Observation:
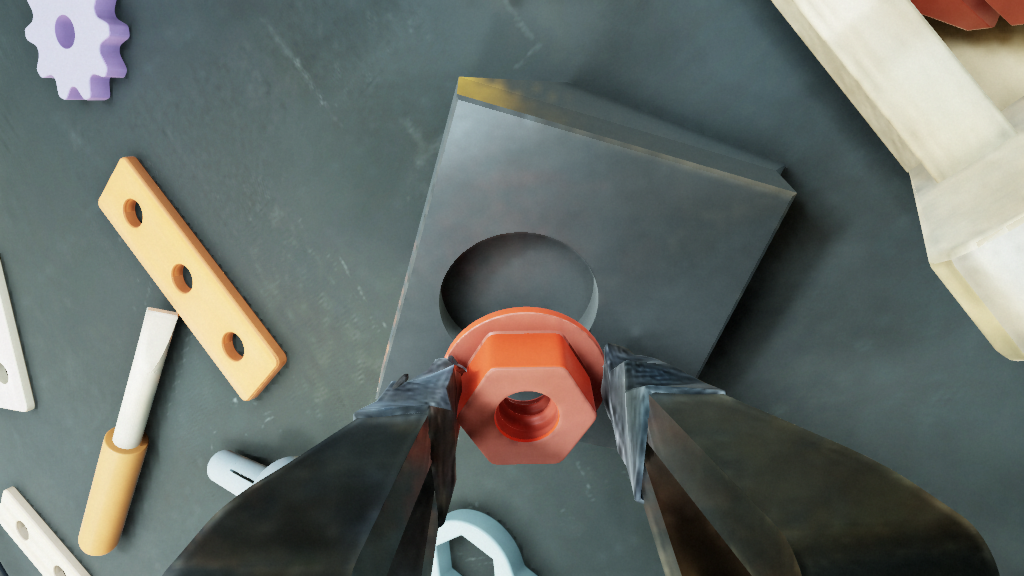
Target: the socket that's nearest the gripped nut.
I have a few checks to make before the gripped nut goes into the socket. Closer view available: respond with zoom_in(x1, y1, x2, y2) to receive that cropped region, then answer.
zoom_in(380, 220, 690, 530)
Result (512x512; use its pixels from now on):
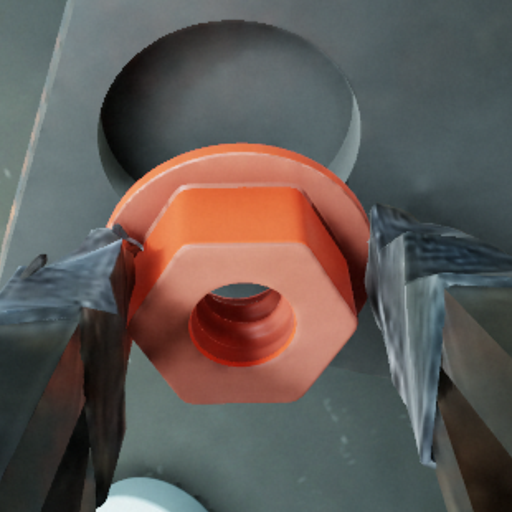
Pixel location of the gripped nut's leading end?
(237, 257)
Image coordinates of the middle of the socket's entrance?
(229, 138)
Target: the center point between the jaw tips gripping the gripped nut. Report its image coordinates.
(253, 243)
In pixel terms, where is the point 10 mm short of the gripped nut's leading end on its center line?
(241, 307)
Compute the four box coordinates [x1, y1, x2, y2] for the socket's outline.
[97, 20, 360, 244]
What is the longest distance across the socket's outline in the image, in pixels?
263
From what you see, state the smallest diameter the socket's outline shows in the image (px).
223
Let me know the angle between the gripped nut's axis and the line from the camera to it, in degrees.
37
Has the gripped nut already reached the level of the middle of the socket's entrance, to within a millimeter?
no
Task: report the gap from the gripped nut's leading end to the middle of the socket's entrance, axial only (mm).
24.5
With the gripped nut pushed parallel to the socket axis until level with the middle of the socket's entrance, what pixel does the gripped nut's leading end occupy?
(229, 153)
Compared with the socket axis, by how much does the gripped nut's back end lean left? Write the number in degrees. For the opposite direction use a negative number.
0
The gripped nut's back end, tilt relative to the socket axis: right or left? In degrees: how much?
0°
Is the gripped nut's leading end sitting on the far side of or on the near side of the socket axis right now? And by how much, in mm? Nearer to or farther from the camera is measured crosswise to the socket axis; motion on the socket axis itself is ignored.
2.4 mm to the far side
